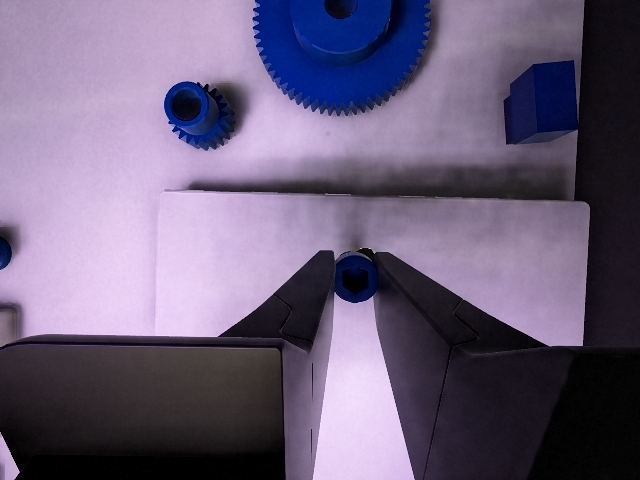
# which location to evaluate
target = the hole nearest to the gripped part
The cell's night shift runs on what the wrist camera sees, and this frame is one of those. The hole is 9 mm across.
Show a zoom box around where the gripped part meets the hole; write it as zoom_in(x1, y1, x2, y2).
zoom_in(320, 210, 420, 310)
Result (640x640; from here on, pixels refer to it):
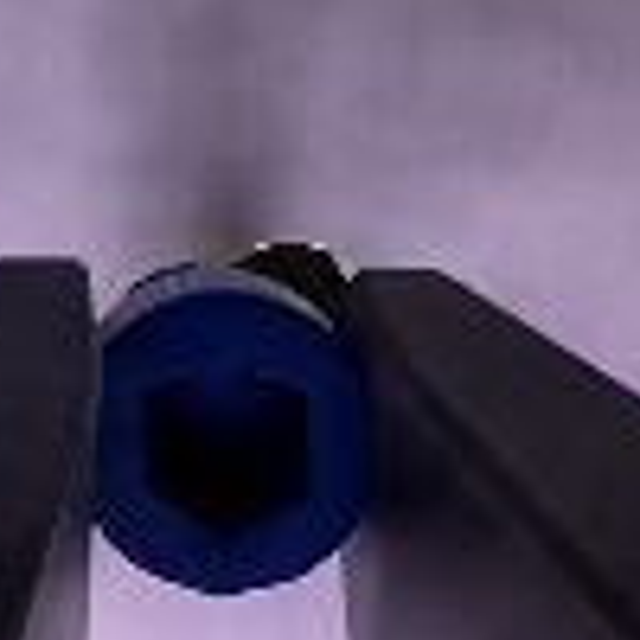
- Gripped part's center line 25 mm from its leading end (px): (217, 429)
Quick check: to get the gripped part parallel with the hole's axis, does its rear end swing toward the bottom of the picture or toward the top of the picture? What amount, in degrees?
Up, 3°
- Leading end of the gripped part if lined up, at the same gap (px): (296, 333)
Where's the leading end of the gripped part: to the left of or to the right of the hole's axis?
Left
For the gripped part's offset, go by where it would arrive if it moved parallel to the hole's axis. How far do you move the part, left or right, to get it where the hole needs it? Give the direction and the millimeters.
5.8 mm right
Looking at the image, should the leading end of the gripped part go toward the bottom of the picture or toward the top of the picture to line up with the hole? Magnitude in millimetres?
Up, 0.5 mm
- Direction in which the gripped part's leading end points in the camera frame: [0.02, -0.09, 1.00]
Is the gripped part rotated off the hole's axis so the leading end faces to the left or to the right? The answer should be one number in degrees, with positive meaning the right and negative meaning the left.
-2
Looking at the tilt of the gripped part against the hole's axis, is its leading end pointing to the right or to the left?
Left
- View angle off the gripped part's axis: 9°
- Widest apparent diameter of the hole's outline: 167 px
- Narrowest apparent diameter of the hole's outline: 163 px
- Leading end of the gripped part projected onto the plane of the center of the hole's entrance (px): (183, 333)
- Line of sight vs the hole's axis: 6°
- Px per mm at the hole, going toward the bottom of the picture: 18.3
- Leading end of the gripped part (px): (185, 342)
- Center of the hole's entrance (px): (289, 325)
